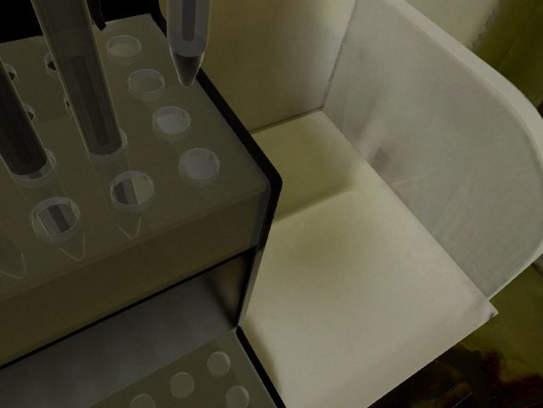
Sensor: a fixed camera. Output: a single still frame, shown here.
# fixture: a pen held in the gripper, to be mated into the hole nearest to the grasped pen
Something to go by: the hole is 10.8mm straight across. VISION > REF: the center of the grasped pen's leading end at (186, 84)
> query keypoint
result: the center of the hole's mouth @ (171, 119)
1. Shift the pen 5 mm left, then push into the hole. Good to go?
No. Tilt the pen's rear end 6.7° away from the camera, pivoting on its bottom. Then make that move, and slide it straight in.

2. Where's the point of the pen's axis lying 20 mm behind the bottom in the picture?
(188, 27)

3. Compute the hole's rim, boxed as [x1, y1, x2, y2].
[153, 107, 189, 132]

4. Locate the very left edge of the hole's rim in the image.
(153, 119)

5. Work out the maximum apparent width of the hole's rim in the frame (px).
36 px

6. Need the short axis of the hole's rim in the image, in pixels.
25 px

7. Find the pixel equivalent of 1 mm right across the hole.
3.3

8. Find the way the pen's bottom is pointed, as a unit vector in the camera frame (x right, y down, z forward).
[-0.19, 0.47, 0.86]

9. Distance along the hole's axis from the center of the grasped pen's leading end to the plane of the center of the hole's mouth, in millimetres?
14 mm

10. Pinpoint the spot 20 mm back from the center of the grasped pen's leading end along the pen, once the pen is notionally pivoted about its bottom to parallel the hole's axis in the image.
(185, 21)

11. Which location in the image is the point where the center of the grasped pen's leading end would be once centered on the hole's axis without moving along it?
(169, 85)

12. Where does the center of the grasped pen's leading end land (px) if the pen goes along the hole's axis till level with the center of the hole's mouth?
(186, 118)

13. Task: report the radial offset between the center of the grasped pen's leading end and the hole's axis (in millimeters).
5 mm
